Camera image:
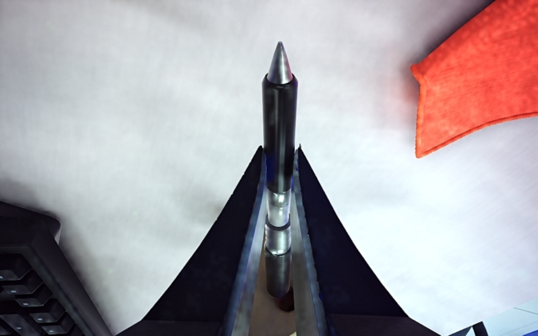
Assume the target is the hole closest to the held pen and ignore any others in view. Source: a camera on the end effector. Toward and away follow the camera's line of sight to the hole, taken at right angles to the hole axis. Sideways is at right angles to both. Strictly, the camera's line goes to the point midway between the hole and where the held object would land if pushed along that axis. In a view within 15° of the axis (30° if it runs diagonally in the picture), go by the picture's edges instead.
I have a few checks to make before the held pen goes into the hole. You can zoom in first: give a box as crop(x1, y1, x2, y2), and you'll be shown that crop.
crop(230, 220, 340, 330)
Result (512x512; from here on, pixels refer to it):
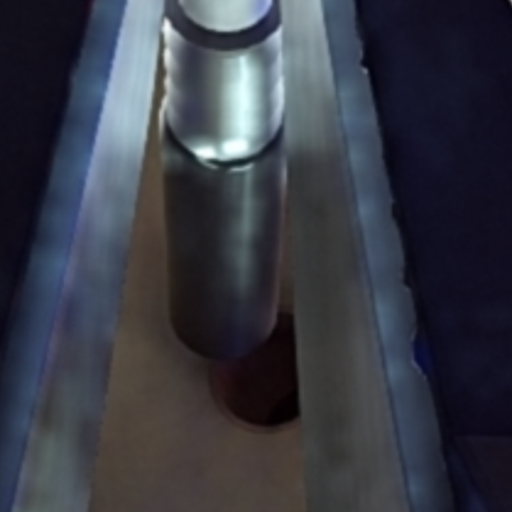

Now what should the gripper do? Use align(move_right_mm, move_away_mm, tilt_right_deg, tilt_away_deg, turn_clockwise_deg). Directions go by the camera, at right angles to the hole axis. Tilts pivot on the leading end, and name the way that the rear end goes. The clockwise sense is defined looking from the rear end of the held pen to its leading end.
align(1.4, -7.7, -14, 8, 0)

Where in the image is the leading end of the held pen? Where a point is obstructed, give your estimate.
(222, 312)

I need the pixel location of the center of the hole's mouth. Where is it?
(271, 367)

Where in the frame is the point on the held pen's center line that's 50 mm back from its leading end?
(224, 47)

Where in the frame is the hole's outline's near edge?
(300, 415)

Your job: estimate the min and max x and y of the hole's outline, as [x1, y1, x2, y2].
[215, 312, 328, 425]

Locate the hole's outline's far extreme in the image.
(243, 322)

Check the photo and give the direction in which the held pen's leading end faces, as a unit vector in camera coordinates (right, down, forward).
[0.01, 0.71, 0.71]

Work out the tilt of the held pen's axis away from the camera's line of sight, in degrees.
26 degrees

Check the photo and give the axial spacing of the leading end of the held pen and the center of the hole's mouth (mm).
1.6 mm

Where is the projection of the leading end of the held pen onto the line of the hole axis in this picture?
(267, 361)

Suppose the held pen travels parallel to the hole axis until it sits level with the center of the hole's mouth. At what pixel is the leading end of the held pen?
(226, 319)
